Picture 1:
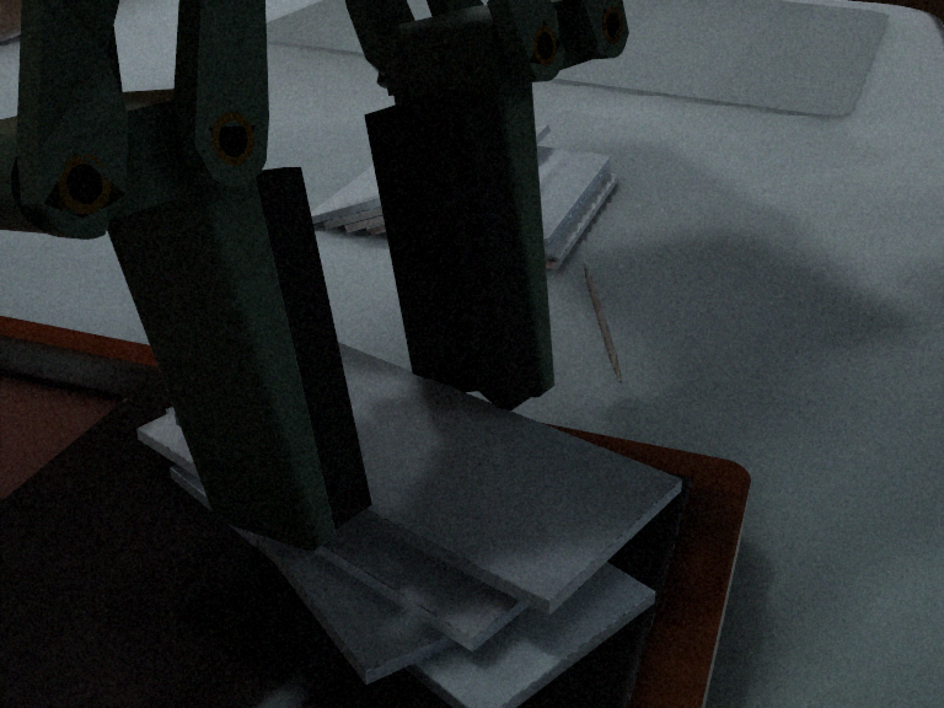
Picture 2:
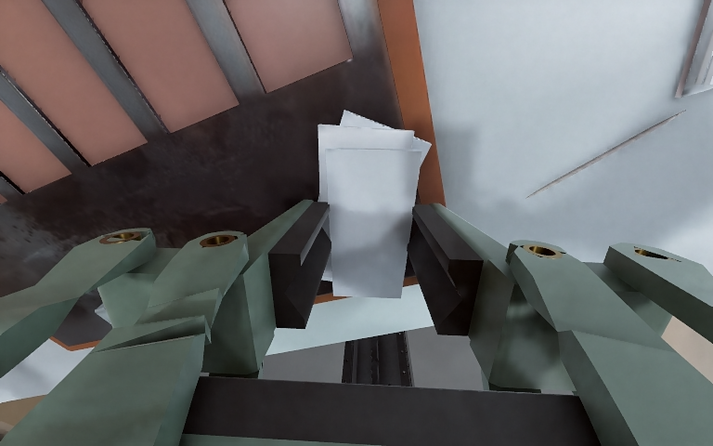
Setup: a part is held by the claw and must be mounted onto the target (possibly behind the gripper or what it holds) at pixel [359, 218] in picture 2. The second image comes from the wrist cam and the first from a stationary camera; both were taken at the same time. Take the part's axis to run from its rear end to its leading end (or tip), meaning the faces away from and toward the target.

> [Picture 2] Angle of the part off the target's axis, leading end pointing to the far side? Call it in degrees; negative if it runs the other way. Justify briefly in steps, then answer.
If it were straight, the part would be seen about 34° from end-on
It's seen about 33° from end-on
Its rear end leans 34 - 33 = 1° to the near side, so its leading end points to the far side
Final answer: 1

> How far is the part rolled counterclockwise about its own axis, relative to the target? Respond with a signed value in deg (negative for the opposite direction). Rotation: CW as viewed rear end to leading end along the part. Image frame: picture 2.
3

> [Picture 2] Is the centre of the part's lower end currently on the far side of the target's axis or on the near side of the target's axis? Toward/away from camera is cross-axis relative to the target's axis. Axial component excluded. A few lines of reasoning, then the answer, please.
Picture 2: leading end at [369, 234], target at [359, 218]
Picture 1: leading end at [416, 456], target at [367, 469]
Let g be the gap along the axis, d the offset away from picture 2's camera, and s the offset to the right in picture 2
s ≈ 4.7 mm
In picture 2 it looks 6.9 mm out along the axis: 0.5 g + 0.86 d - 0.04 s = 6.9
In picture 1 it looks 1.7 mm out along the axis: 0.82 g - 0.4 d + 0.41 s = 1.7
Solving: g = 2.9 mm, d = 6.5 mm
Final answer: far side

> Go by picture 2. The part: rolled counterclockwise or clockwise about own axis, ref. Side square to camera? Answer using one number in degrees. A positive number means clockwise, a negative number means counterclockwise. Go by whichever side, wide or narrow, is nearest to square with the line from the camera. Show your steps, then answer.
Across its leading end, its midline runs from [330, 232] to [409, 235]
Square to the camera, that would run from [330, 234] to [409, 234]
So it's rolled about 2° clockwise
Final answer: 2

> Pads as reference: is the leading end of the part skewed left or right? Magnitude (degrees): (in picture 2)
Hard to tell from this view: somewhere between 10° left and 36° right. A closer look or another angle would help.
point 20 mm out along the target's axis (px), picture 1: [363, 360]
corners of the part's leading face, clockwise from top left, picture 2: [325, 147], [421, 149], [400, 295], [333, 292]
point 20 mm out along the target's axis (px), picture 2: [357, 245]
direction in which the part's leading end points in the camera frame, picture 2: [0.04, -0.50, 0.86]
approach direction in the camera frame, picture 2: [0.05, -0.52, 0.85]
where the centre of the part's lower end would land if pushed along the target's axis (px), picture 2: [369, 230]
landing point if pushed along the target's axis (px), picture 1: [416, 471]

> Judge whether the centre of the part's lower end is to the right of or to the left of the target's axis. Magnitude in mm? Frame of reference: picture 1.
7.9 mm right

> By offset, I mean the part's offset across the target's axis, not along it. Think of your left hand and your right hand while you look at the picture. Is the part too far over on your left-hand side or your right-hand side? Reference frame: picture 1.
It's too far over on the right-hand side.
